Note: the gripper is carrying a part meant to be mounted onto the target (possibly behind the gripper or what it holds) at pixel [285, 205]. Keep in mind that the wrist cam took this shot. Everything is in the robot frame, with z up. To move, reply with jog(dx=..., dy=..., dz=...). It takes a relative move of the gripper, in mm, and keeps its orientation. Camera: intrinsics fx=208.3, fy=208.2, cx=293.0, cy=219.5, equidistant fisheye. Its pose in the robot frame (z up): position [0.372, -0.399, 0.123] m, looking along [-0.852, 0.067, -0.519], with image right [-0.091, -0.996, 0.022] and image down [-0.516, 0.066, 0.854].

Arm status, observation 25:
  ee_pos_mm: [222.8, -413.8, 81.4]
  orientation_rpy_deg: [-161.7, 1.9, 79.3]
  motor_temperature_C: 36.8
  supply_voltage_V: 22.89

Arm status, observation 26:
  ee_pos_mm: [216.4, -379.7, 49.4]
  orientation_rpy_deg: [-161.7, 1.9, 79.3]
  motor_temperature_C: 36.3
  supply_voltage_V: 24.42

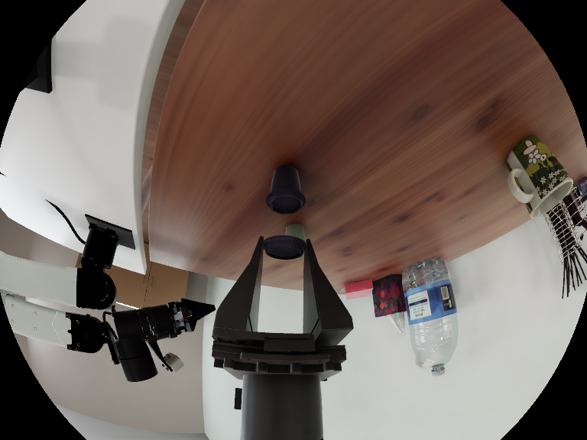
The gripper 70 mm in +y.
jog(dx=0.0, dy=70.0, dz=0.0)
